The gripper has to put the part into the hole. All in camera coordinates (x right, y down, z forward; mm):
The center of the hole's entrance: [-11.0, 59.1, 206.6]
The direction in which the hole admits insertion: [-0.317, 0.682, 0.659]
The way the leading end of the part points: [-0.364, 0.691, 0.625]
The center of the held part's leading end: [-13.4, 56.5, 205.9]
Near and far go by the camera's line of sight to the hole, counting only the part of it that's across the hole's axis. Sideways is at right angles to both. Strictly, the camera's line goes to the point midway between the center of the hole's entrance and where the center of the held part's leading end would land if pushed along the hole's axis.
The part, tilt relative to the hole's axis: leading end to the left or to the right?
left

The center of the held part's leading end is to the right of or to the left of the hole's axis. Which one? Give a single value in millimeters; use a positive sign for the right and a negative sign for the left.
-3.2

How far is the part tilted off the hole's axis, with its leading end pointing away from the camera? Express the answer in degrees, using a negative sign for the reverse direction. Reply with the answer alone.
-3
